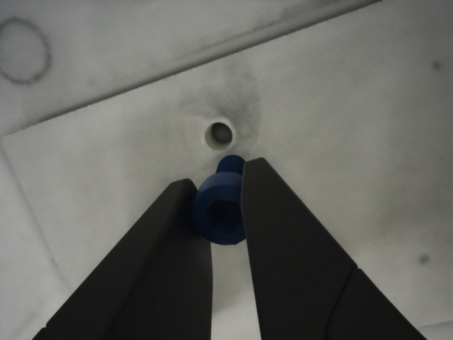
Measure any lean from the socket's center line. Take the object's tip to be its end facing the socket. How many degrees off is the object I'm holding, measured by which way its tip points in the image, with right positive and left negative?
-2°
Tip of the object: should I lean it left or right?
Right.
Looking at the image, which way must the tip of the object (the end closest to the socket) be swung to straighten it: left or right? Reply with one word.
right
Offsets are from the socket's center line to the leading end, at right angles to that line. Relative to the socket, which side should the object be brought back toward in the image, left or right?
Left
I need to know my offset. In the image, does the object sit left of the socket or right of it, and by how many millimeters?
Right of it, 6.6 mm
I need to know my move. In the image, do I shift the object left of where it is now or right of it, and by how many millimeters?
Left of it, 6.6 mm
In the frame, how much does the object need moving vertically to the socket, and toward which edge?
5.9 mm, toward the top edge
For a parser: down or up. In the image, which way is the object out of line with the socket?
down
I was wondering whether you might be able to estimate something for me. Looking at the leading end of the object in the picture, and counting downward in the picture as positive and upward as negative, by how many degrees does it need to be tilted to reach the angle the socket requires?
+5°
